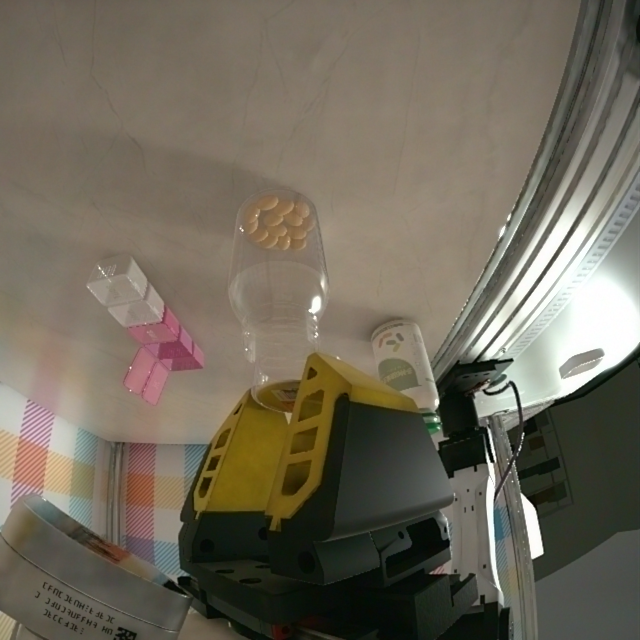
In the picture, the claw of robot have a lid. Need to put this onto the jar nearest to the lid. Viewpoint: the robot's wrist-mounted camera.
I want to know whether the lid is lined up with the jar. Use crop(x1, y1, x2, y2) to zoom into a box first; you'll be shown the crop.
crop(240, 230, 420, 410)
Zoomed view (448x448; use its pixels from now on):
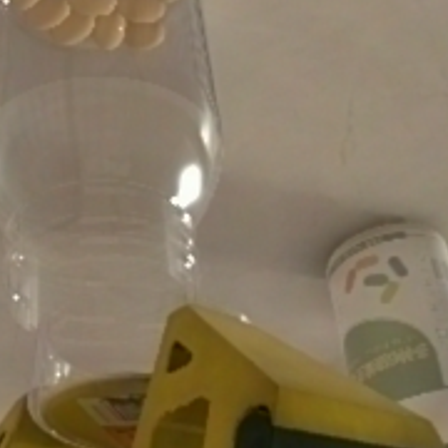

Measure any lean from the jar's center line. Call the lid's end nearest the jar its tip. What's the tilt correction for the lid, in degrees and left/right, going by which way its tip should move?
7° left

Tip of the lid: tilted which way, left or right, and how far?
7° to the right

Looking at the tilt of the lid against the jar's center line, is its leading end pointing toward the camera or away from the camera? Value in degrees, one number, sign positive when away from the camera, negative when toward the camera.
2

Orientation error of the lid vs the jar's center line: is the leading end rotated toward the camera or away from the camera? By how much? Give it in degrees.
away, 2°

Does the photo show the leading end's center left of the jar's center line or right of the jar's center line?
right

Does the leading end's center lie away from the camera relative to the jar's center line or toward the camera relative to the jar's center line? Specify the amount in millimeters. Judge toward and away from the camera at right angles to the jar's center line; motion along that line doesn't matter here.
away, 3.2 mm

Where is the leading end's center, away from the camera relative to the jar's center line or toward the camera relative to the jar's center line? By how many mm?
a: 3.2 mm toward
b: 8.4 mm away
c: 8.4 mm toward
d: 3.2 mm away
d

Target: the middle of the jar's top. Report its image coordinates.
[102, 305]

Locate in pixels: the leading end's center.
[148, 342]

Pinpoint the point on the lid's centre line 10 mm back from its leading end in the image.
[144, 394]

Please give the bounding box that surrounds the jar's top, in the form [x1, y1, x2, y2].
[5, 255, 197, 346]

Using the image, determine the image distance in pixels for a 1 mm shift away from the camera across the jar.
2.7

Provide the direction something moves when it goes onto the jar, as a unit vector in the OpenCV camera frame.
[-0.10, -0.83, 0.55]

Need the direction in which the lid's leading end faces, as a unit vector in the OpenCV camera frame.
[0.03, -0.80, 0.59]

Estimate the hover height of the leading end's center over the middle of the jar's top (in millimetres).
6.1 mm

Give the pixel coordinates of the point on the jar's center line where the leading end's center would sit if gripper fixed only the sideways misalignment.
[103, 337]

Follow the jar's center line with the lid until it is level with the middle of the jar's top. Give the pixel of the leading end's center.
[146, 312]

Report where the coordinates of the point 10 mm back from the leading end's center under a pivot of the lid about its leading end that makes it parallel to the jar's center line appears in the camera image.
[152, 395]
